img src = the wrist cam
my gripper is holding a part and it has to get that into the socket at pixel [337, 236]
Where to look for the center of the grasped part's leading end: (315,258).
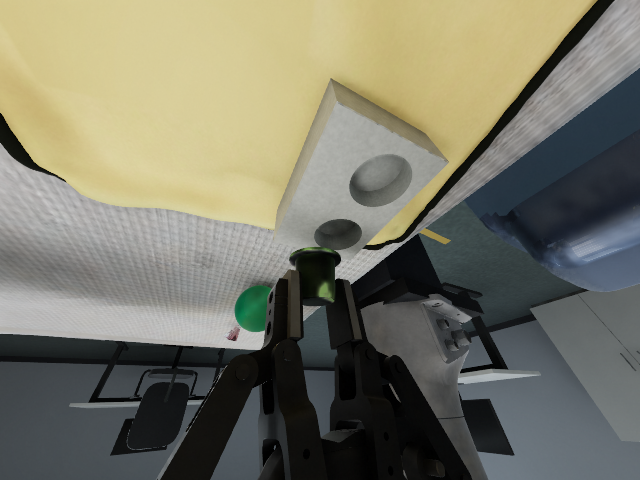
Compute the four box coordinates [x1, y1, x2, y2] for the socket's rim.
[314, 218, 361, 250]
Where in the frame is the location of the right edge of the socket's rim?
(361,234)
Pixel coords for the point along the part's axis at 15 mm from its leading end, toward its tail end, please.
(315,280)
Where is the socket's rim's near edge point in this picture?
(337,219)
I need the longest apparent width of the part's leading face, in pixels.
52
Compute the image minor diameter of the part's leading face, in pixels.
22
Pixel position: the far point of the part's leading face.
(317,268)
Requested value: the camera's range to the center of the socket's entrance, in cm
15.8 cm
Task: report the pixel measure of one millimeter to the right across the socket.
1.3
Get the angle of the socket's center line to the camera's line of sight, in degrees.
50
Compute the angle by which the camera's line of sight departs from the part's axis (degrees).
65
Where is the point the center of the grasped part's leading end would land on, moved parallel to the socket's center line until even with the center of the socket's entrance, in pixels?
(314,231)
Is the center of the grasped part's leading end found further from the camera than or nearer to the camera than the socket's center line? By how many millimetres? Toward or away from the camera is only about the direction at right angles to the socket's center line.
7.2 mm nearer
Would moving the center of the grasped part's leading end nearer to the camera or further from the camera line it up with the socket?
Further
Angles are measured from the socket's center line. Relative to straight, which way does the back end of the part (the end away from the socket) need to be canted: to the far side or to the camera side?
Camera side
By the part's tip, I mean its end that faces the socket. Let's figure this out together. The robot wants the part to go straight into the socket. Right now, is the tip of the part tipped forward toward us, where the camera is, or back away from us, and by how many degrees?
Forward toward us, 9 degrees.
